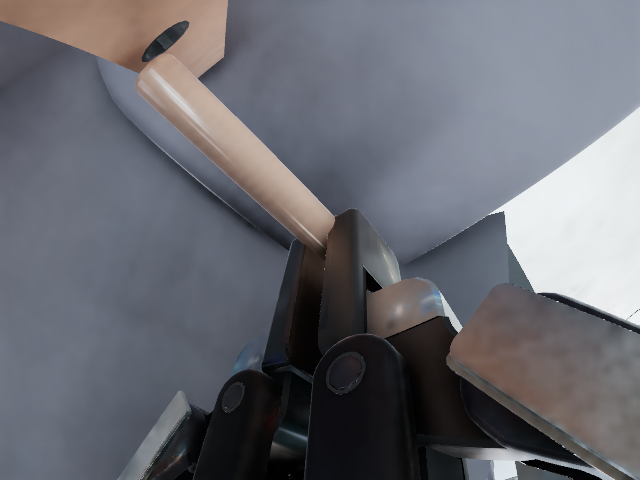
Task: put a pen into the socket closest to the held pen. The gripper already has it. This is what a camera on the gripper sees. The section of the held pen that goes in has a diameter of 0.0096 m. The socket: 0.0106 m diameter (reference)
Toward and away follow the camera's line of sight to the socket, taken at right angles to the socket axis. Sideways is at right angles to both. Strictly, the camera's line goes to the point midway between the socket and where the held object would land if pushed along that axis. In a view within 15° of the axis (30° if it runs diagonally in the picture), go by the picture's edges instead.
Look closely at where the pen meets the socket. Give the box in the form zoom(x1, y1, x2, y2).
zoom(30, 0, 310, 280)
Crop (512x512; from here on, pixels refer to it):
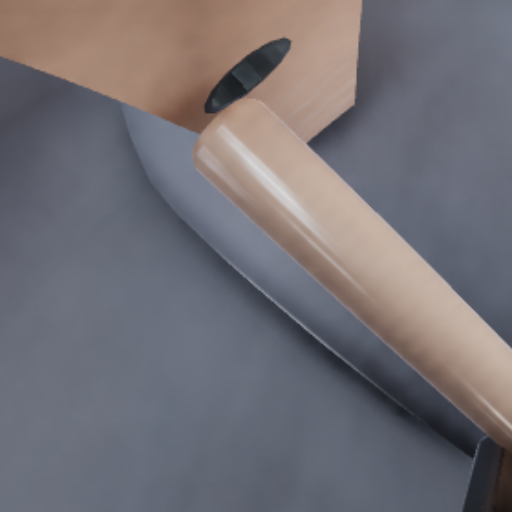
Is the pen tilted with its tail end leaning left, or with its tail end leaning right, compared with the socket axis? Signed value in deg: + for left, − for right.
-5
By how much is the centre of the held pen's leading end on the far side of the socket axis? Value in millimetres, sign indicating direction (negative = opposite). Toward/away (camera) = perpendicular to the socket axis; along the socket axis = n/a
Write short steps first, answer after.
Leading end at (219, 126), socket at (247, 75)
Gap along the axis ≈ 4.8 mm
Pushed straight in, it lands at (192, 96)
Its miss has a component of 20.6 px closer to the camera
Scale that way ≈ 2.6 px/mm
Offset = 20.6 / 2.6 = 7.9 mm
Answer: -7.9
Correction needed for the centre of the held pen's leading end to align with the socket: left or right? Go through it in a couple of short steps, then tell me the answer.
Leading end at (219, 126), socket at (247, 75)
Gap along the axis ≈ 4.8 mm
Pushed straight in, it lands at (192, 96)
Its miss has a component of 54.7 px left
Scale that way ≈ 9.25 px/mm
Offset = 54.7 / 9.25 = 5.9 mm
Answer: right
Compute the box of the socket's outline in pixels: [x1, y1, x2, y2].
[212, 45, 283, 106]
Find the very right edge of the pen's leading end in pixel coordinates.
(252, 93)
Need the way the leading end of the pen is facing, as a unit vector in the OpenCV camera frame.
[-0.62, -0.58, -0.53]
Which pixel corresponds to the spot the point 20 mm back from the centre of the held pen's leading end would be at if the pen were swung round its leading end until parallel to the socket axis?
(338, 261)
